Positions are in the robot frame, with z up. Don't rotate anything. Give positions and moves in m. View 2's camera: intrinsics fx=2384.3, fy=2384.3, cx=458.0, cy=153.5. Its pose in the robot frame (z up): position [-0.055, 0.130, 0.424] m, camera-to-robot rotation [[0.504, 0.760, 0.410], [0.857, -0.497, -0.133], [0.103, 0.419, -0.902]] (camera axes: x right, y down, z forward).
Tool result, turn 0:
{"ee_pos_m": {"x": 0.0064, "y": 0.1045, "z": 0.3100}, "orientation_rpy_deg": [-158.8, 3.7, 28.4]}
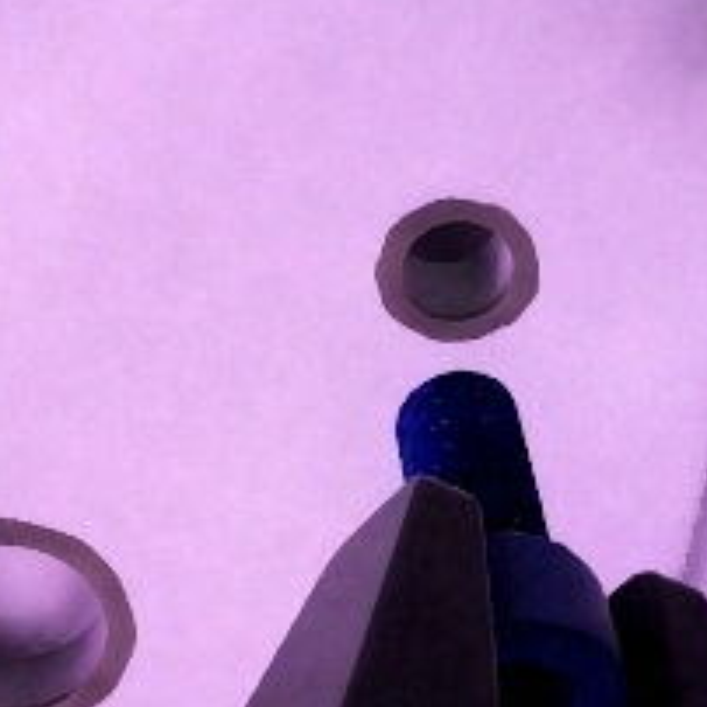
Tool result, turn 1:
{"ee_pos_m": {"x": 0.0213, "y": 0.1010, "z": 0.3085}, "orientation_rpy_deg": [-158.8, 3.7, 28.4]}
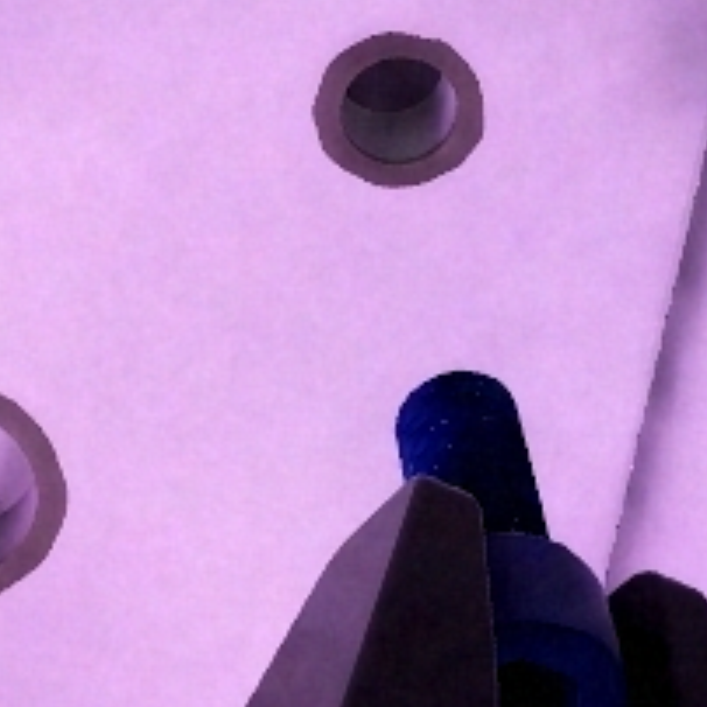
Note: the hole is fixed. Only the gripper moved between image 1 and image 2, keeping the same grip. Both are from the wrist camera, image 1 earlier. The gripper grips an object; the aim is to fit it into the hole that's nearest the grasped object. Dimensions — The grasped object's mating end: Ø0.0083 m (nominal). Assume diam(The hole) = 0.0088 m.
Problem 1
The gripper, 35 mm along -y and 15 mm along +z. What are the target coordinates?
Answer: {"x": 0.0213, "y": 0.0660, "z": 0.3235}
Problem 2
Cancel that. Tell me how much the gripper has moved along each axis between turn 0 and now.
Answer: {"x": 0.0149, "y": -0.0035, "z": -0.0015}
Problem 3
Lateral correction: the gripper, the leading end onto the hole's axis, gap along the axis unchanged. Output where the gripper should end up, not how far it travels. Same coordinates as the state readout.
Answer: {"x": 0.0127, "y": 0.1046, "z": 0.3085}
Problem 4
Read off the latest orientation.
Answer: [-158.8, 3.7, 28.4]
